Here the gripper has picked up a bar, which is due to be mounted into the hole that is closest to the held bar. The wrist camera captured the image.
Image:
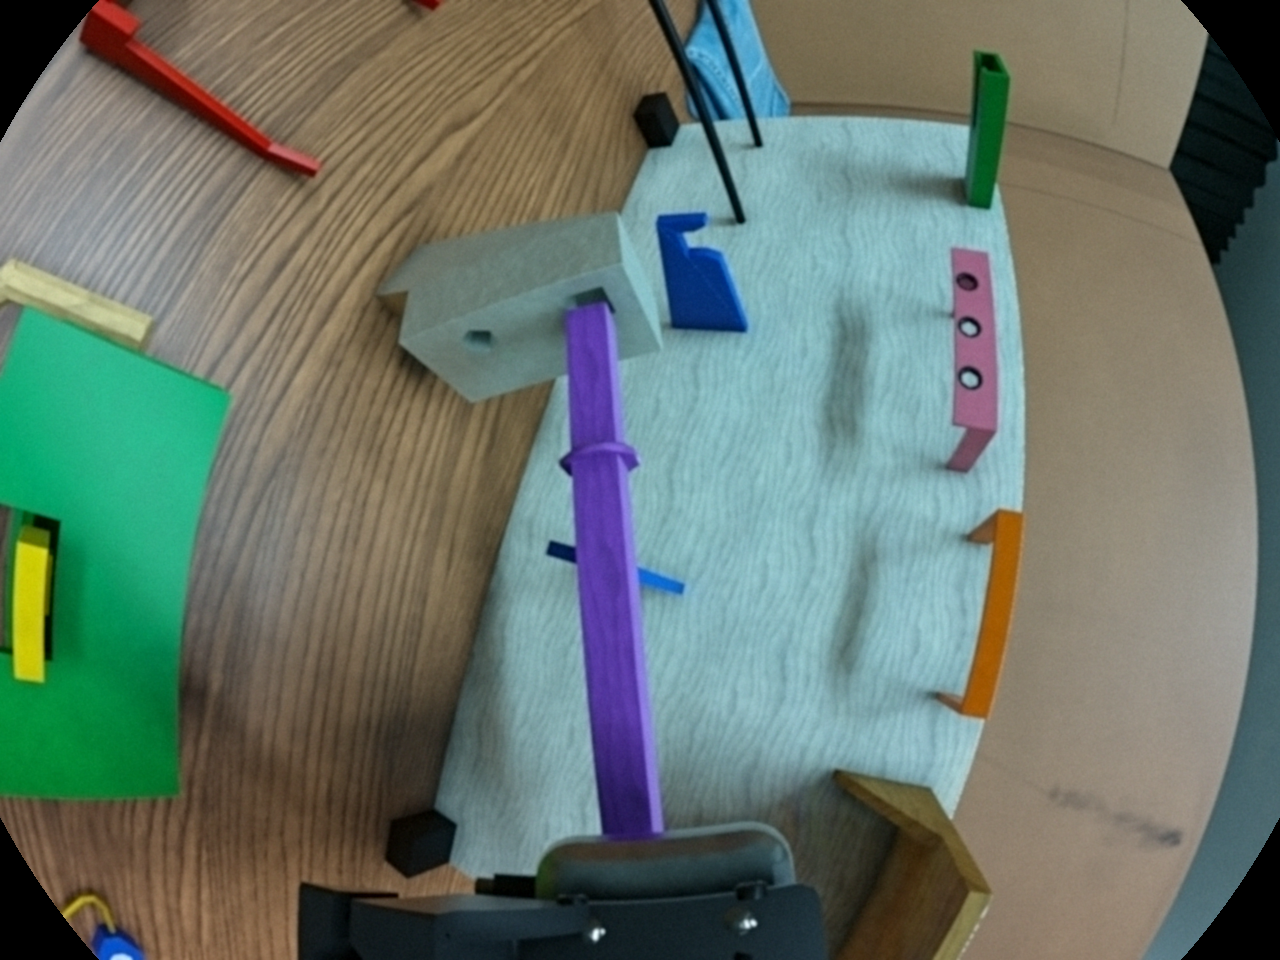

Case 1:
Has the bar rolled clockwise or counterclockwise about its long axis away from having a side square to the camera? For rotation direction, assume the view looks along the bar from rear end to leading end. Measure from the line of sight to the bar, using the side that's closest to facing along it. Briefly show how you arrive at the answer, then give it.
Across its leading end, its midline runs from (571, 321) to (610, 313)
Square to the camera, that would run from (570, 319) to (610, 316)
So it's rolled about 13° counterclockwise
Answer: counterclockwise
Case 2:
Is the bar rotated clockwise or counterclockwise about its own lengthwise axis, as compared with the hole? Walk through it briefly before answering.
Across its leading end, its midline runs from (571, 321) to (610, 313)
Matched to the hole, that would run from (572, 323) to (609, 312)
So it's rolled about 6° clockwise
Answer: clockwise
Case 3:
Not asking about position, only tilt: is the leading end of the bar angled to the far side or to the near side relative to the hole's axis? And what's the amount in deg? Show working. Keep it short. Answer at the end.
If it were straight, the bar would be seen about 50° from end-on
It's seen about 51° from end-on
Its rear end leans 51 - 50 = 1° to the far side, so its leading end points to the near side
Answer: near side, 1°
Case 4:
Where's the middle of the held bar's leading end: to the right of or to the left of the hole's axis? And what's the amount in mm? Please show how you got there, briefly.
Leading end at (590, 317), hole at (589, 305)
Gap along the axis ≈ 2.6 mm
Pushed straight in, it lands at (590, 312)
Its miss has a component of 1.1 px right
Scale that way ≈ 2.87 px/mm
Offset = 1.1 / 2.87 = 0.4 mm
Answer: right, 0.4 mm
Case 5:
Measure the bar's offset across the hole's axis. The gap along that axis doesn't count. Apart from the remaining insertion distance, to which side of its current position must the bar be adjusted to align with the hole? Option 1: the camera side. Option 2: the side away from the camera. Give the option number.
1
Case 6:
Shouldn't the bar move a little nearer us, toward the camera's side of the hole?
Yes
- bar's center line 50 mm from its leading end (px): (598, 447)
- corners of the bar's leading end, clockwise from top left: (565, 310), (605, 301), (614, 325), (577, 333)
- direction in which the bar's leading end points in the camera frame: [-0.09, -0.94, 0.34]
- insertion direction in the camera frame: [-0.10, -0.93, 0.36]
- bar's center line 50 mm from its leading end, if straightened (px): (599, 446)
